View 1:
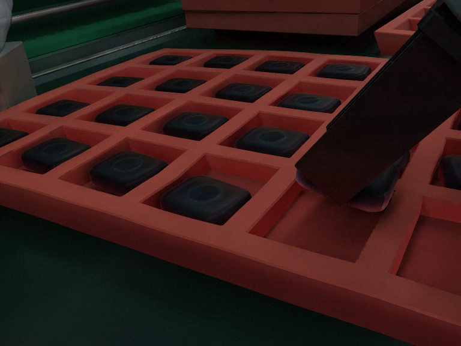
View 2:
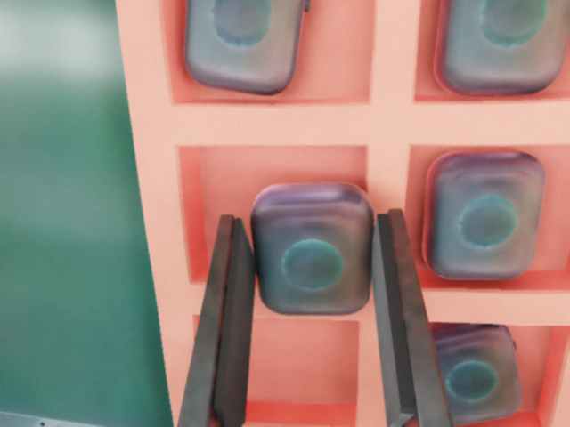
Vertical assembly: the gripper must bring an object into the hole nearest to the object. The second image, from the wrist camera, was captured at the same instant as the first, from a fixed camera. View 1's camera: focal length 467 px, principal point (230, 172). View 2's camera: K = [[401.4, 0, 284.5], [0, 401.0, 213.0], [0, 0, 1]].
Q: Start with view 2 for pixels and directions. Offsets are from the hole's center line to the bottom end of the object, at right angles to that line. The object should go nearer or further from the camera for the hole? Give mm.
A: Nearer, 2.5 mm.
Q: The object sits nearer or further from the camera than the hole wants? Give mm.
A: Further, 2.5 mm.
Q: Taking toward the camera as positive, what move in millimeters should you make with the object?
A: 2.5 mm
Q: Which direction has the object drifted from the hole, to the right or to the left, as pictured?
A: It has drifted to the right.
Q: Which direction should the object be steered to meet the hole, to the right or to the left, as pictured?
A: It should be steered to the left.
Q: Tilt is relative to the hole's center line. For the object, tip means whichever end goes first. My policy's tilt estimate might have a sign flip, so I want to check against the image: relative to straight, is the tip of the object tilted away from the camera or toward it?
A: The tip is tilted toward the camera.
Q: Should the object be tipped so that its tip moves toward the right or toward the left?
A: Its tip should move toward the right.
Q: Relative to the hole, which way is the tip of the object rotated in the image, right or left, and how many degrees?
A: Left, 2 degrees
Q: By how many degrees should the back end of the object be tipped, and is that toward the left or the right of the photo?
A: 2°, toward the left.
